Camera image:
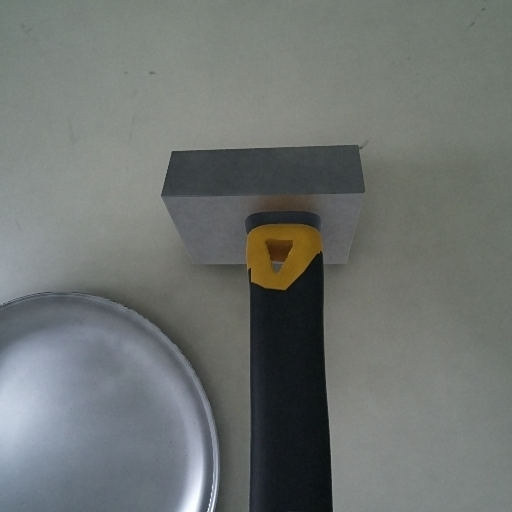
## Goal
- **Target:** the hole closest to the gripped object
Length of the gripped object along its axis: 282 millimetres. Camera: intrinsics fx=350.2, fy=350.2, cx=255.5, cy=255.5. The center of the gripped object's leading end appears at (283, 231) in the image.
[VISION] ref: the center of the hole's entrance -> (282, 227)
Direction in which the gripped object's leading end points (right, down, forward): [0.03, -0.90, 0.44]
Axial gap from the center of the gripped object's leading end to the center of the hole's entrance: 2.2 mm
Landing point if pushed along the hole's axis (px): (283, 227)
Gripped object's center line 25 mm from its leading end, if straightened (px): (283, 277)
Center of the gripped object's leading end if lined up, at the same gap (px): (282, 231)
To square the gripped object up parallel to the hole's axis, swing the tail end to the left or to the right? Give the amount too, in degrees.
1° left
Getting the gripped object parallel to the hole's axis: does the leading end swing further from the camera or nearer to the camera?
Further
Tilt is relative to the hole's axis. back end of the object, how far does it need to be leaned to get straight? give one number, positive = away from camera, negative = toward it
-6°
